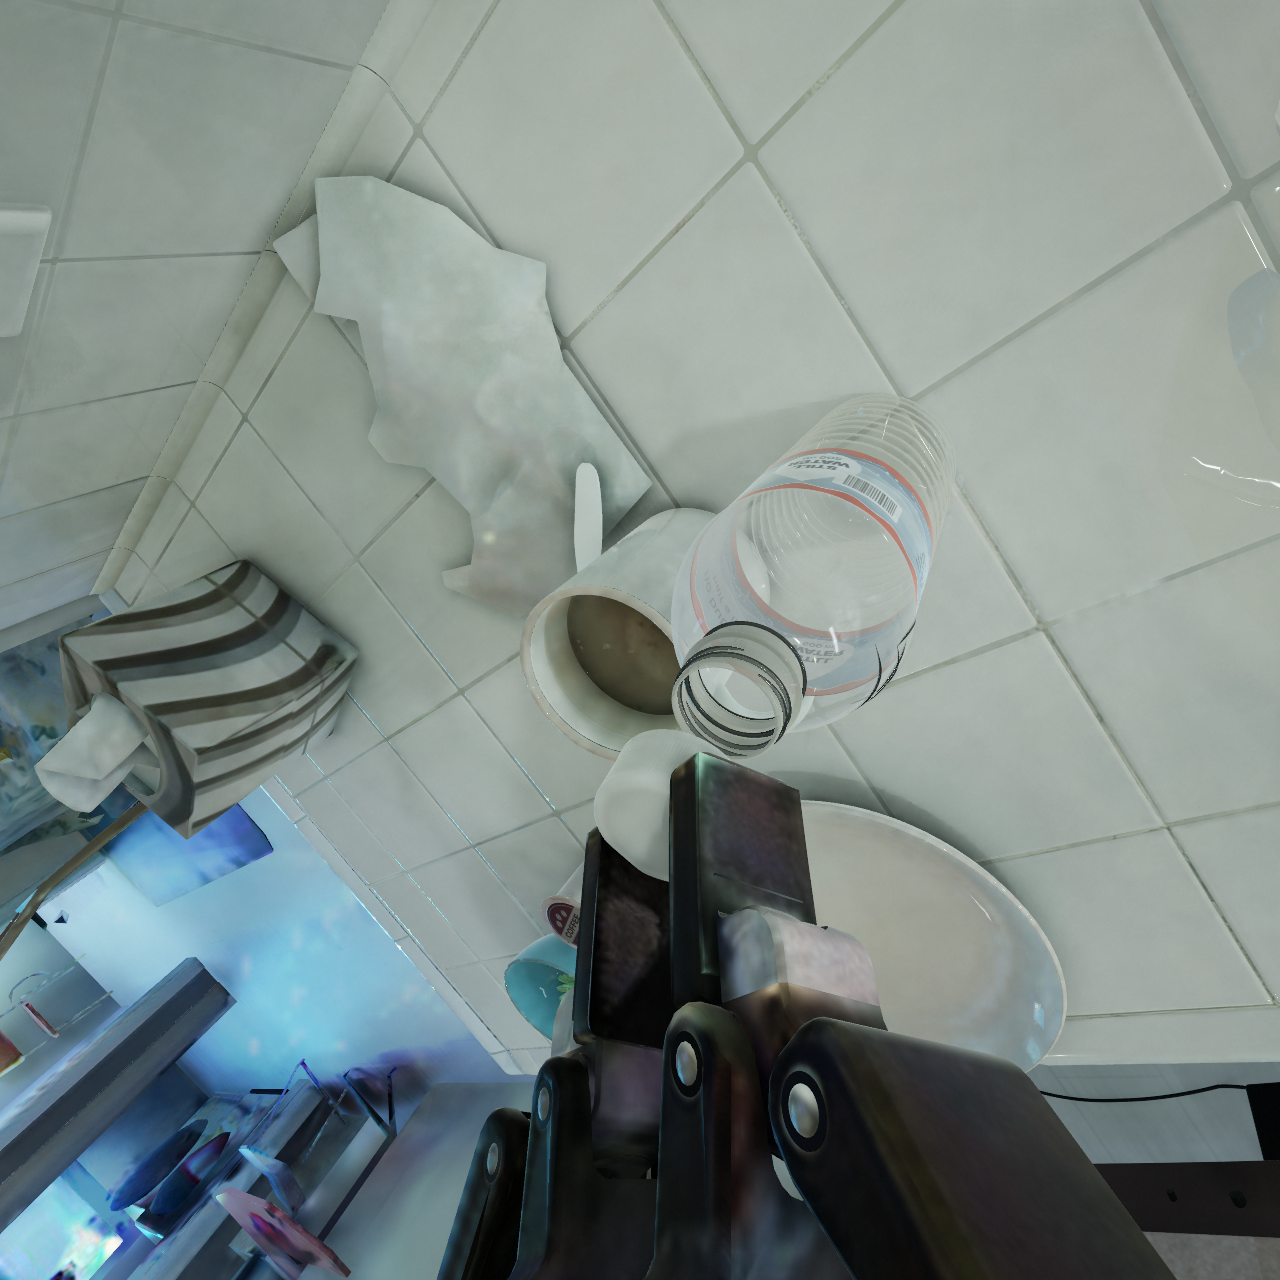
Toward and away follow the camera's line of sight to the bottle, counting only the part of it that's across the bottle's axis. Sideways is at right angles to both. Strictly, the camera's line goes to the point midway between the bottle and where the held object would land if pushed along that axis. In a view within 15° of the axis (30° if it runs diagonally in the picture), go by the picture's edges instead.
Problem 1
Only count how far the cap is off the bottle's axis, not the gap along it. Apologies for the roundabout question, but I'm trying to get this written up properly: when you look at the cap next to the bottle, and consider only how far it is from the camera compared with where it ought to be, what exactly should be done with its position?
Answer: Move it closer to the camera
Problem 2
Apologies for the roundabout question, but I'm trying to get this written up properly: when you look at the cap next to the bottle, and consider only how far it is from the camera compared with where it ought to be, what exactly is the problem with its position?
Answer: It's too far from the camera
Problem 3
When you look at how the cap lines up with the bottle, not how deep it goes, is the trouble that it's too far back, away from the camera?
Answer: Yes
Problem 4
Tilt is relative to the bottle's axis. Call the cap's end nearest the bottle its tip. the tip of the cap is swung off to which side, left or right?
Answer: left
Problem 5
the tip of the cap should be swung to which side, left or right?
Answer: right
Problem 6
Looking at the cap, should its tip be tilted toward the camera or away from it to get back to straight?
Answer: away
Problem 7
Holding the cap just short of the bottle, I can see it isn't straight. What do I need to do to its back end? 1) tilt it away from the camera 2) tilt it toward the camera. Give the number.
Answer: 2
